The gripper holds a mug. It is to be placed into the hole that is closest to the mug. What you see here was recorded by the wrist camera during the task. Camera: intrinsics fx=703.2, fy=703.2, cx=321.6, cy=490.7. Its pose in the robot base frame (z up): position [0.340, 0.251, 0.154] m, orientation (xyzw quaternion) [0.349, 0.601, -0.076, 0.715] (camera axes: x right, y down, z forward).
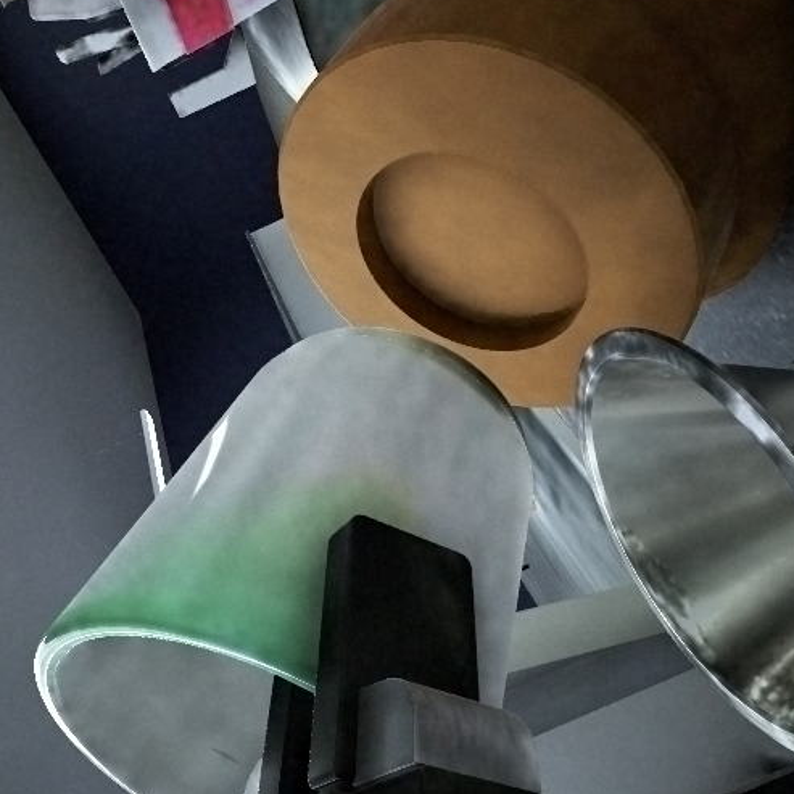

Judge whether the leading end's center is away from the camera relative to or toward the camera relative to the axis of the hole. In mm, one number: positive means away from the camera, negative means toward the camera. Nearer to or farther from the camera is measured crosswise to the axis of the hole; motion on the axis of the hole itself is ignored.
-19.0
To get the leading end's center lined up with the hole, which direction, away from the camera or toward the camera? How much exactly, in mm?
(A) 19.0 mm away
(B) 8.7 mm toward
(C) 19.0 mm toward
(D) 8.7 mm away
A
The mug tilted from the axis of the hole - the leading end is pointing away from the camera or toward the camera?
away
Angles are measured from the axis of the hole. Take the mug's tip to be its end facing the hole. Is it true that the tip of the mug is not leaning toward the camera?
Yes
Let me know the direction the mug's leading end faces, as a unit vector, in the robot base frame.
[0.30, -0.78, -0.55]
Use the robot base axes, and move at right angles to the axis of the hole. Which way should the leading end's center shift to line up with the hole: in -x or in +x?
+x
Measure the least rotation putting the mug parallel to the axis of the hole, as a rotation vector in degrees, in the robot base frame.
[14, 14, -12]
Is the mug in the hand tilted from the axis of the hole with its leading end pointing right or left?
left
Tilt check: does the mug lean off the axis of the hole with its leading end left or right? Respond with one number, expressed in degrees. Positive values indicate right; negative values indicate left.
-3
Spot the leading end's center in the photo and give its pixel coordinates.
(384, 451)
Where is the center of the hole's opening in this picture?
(464, 263)
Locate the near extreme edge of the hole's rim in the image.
(516, 172)
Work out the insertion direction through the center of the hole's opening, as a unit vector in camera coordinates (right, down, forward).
[0.49, -0.79, 0.36]
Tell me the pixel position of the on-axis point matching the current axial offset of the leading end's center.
(342, 461)
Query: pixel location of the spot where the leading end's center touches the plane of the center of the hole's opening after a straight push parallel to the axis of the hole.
(510, 237)
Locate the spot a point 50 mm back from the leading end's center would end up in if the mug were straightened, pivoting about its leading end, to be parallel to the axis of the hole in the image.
(285, 618)
